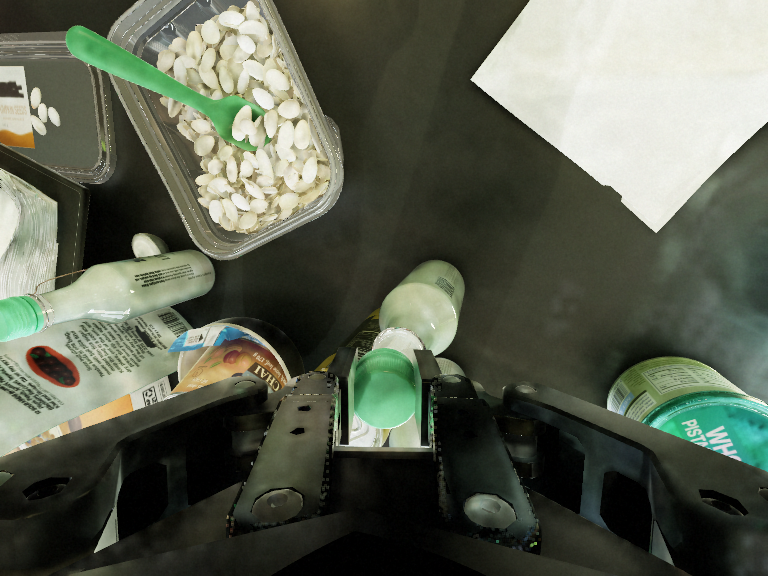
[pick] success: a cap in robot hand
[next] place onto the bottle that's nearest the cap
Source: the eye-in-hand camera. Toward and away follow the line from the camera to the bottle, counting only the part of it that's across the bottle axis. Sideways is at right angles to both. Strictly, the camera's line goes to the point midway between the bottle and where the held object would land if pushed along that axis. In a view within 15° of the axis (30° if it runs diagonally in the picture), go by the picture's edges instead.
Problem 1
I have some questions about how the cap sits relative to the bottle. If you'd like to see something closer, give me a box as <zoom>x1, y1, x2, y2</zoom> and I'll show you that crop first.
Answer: <zoom>340, 290, 460, 410</zoom>
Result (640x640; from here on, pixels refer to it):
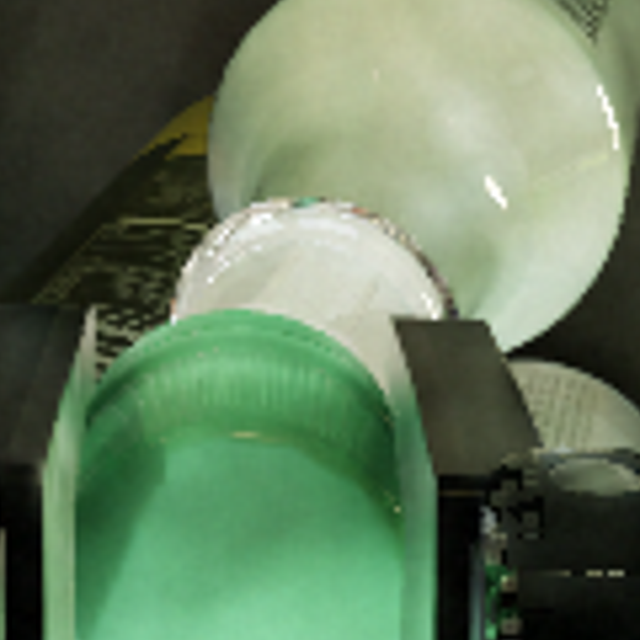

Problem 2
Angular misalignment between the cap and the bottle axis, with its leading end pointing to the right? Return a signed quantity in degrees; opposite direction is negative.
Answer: -13

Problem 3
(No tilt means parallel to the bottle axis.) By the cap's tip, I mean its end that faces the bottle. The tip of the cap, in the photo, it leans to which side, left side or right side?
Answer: left

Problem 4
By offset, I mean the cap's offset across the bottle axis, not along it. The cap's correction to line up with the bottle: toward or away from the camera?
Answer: Away
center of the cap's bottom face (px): [238, 458]
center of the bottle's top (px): [269, 422]
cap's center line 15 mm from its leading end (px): [236, 564]
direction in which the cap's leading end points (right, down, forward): [0.01, -0.26, 0.97]
